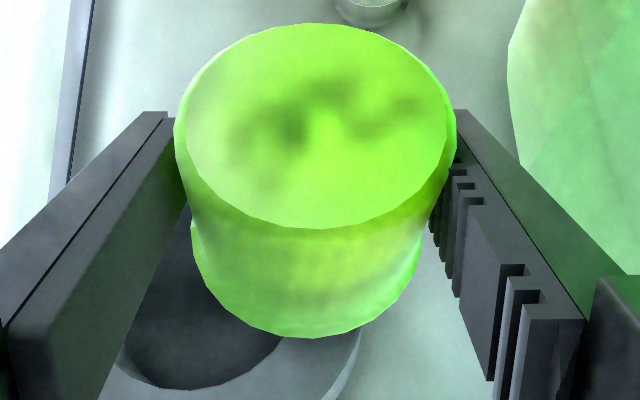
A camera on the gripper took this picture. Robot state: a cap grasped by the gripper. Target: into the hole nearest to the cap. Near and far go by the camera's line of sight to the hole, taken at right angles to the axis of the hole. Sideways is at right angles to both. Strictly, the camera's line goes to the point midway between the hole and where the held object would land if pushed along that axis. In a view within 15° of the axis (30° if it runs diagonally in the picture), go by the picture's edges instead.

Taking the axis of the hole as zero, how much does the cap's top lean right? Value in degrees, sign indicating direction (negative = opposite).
4
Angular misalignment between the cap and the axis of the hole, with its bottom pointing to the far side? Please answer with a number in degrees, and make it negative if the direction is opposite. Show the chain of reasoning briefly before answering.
Bottom at (306, 230)
30 mm back along its center line: (301, 119)
If it were straight, that would be at (295, 147)
The difference has a component of 24.5 px to the far side
At about 7.35 px/mm, that's 24.5 / 7.35 = 3.3 mm
Its top leans asin(3.3 / 30) = 6° that way, so its bottom points to the near side
So: -6
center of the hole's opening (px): (192, 274)
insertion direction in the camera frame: [0.03, 0.38, 0.92]
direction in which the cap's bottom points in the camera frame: [0.00, 0.50, 0.87]
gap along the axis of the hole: 5.7 mm
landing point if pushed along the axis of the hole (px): (308, 241)
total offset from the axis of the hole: 20.4 mm
